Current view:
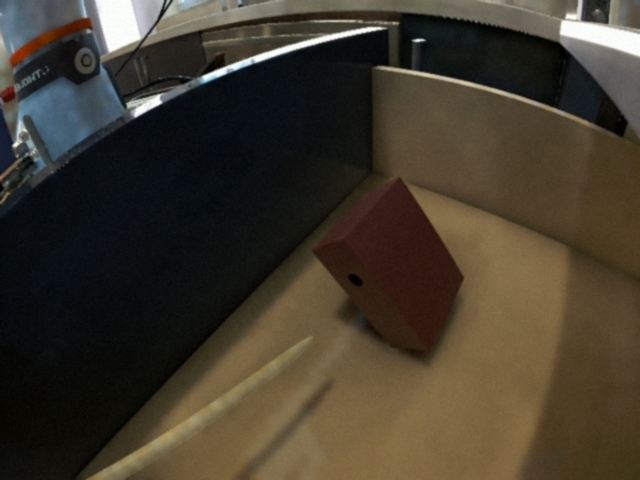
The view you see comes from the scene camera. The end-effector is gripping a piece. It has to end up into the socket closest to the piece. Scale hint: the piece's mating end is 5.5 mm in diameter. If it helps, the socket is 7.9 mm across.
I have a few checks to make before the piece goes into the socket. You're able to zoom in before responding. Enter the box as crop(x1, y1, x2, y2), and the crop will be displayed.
crop(230, 200, 400, 370)
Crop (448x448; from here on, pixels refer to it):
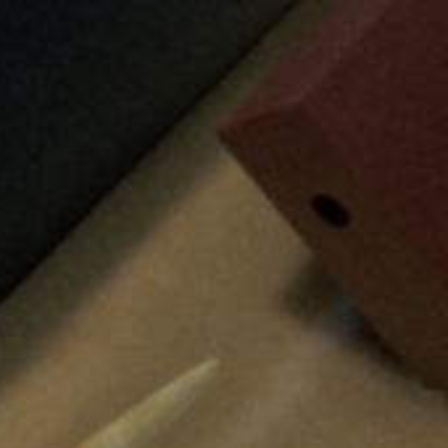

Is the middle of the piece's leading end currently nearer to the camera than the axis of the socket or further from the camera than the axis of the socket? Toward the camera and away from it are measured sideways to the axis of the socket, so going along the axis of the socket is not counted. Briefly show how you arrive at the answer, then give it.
Leading end at [219, 363], socket at [330, 211]
Gap along the axis ≈ 32.4 mm
Pushed straight in, it lands at [329, 224]
Its miss has a component of 11.4 px further from the camera
Scale that way ≈ 2.86 px/mm
Offset = 11.4 / 2.86 = 4.0 mm
=> Further

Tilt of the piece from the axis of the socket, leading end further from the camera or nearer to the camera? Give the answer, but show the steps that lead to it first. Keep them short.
If it were straight, the piece would be seen about 73° from end-on
It's seen about 62° from end-on
Its rear end leans 73 - 62 = 11° nearer to the camera, so its leading end points further from the camera
=> Further

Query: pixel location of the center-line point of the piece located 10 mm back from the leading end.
[174, 398]

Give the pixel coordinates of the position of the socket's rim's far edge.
[323, 220]

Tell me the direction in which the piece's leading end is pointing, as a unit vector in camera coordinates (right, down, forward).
[0.67, -0.37, 0.64]

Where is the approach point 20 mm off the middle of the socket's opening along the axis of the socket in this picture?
[263, 295]

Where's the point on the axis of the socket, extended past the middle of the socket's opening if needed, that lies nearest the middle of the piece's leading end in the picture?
[217, 352]
